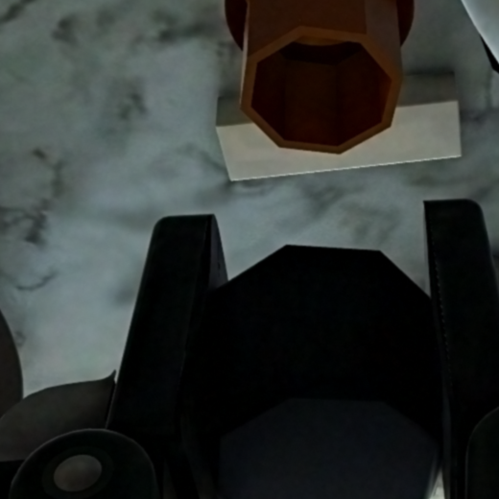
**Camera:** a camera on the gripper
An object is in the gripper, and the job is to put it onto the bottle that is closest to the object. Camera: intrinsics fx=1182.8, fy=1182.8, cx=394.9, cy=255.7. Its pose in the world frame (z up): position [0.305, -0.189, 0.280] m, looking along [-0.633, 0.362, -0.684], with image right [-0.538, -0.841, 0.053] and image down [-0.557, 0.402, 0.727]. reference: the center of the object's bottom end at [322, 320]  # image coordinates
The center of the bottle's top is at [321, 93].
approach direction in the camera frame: [-0.05, -0.73, 0.68]
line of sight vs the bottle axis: 39°
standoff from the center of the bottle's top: 33.5 mm
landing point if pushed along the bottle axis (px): [319, 131]
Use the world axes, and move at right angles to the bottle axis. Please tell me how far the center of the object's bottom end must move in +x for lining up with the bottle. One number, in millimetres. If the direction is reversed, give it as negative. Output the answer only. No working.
5.3
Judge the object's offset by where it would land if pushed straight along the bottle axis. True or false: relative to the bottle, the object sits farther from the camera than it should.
True
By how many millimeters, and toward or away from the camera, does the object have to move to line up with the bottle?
6.6 mm toward the camera.
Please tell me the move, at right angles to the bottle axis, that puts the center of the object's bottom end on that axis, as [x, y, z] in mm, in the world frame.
[5.3, -4.0, 0.0]
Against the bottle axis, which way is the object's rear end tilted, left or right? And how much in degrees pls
0°
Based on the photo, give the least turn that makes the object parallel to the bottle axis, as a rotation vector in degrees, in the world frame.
[-3, -3, 0]
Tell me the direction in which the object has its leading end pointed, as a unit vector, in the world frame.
[-0.06, 0.05, -1.00]
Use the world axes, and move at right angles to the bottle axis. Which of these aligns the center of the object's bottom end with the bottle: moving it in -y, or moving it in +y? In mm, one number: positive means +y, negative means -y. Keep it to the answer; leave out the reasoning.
-4.0
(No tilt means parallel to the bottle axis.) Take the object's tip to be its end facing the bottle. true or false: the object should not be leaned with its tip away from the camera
true
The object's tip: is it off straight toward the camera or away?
Away, by 4°.
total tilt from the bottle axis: 4°
